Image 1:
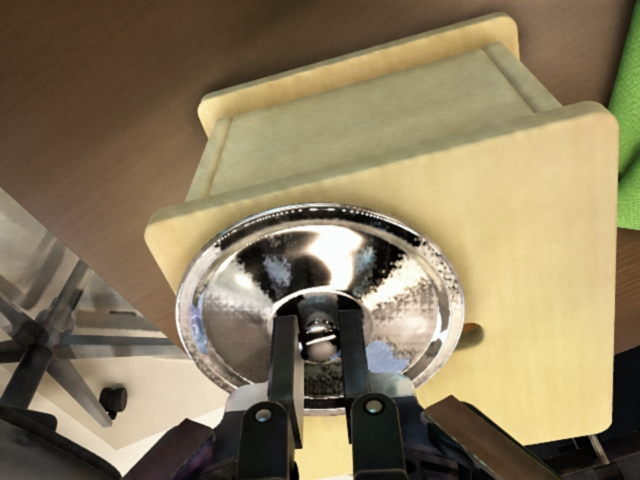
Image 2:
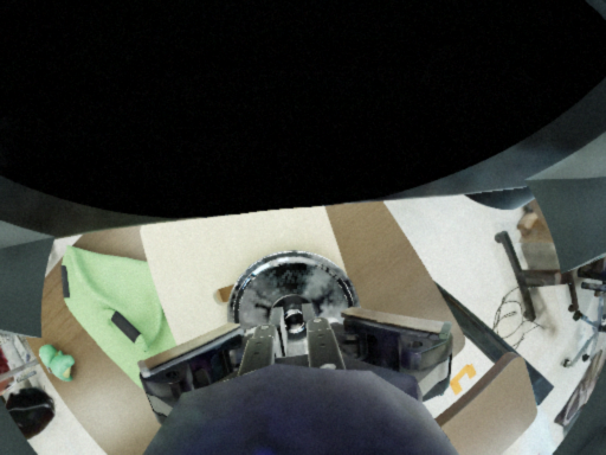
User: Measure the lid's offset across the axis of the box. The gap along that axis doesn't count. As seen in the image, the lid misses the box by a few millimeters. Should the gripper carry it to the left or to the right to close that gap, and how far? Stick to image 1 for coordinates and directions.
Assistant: To the right, 31 mm

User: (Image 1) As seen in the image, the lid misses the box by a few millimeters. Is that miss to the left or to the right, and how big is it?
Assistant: To the left, 31 mm

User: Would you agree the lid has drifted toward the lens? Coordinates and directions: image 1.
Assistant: Yes

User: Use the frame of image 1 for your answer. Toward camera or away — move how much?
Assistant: 23 mm away from the camera.

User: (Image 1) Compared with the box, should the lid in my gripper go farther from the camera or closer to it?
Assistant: It should go farther from the camera.
